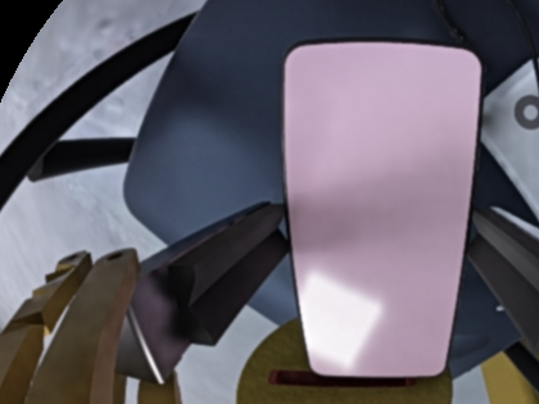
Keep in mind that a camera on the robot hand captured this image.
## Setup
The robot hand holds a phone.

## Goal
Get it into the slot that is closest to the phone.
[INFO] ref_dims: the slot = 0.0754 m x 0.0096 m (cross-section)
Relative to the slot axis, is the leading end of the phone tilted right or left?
Left
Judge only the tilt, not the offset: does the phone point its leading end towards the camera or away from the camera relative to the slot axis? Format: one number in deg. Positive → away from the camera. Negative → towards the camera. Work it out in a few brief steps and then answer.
Leading end at [377, 374]
50 mm back along its center line: [377, 295]
If it were straight, that would be at [370, 306]
The difference has a component of 10.5 px away from the camera
At about 1.54 px/mm, that's 10.5 / 1.54 = 6.8 mm
Its rear end leans asin(6.8 / 50) = 8° that way, so its leading end points towards the camera
=> -8
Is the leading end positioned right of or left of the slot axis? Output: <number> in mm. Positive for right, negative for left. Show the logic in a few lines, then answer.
Leading end at [377, 374], slot at [339, 379]
Gap along the axis ≈ 4.2 mm
Pushed straight in, it lands at [378, 378]
Its miss has a component of 38.2 px right
Scale that way ≈ 1.81 px/mm
Offset = 38.2 / 1.81 = 21.1 mm
=> 21.1
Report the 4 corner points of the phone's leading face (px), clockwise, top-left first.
[318, 367], [437, 368], [439, 378], [316, 377]
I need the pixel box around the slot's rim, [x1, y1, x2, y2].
[275, 371, 407, 386]
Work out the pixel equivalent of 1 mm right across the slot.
1.8
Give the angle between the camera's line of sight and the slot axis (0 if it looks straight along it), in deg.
35
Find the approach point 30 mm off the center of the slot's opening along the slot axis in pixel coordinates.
[329, 344]
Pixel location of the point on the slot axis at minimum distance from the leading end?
[338, 375]
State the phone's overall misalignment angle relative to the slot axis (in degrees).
9
